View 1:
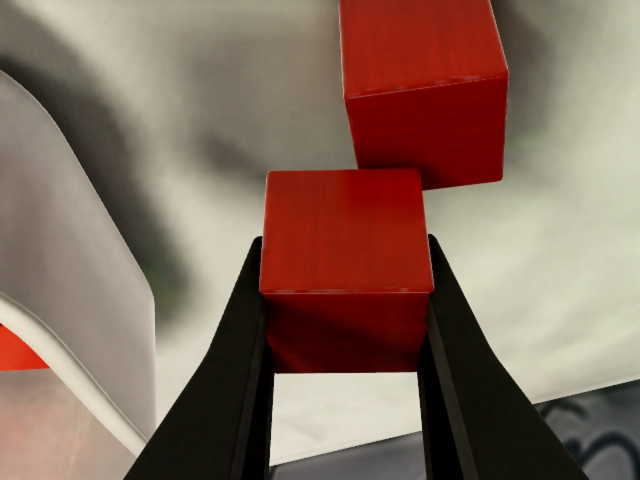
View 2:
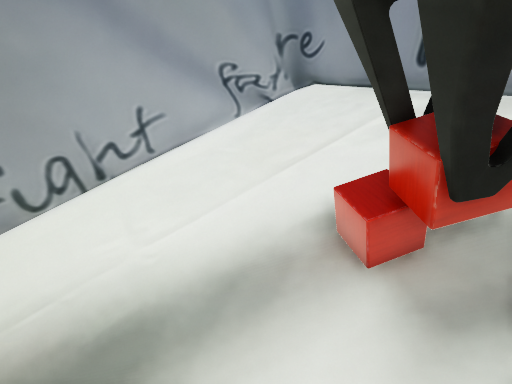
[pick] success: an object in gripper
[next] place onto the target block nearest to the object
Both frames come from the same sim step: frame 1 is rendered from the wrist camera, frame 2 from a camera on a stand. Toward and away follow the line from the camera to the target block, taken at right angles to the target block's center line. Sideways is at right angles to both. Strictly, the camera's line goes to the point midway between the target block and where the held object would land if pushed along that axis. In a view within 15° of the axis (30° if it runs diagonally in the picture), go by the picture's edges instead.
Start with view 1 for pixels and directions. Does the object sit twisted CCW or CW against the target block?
It sits twisted 9° CW.

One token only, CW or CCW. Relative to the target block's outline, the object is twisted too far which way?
CW

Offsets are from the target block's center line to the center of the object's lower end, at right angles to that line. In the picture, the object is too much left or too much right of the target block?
Too much left

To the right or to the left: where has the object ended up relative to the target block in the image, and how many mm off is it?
To the left, 20 mm

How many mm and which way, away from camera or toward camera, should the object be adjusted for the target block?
17 mm toward the camera.

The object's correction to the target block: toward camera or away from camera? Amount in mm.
Toward camera, 17 mm.

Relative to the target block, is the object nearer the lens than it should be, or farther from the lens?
Farther

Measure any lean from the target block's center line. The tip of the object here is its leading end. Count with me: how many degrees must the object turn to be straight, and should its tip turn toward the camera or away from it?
3 degrees, toward the camera.

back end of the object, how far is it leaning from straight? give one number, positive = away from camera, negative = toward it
-3°

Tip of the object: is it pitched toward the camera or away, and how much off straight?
Away, 3°
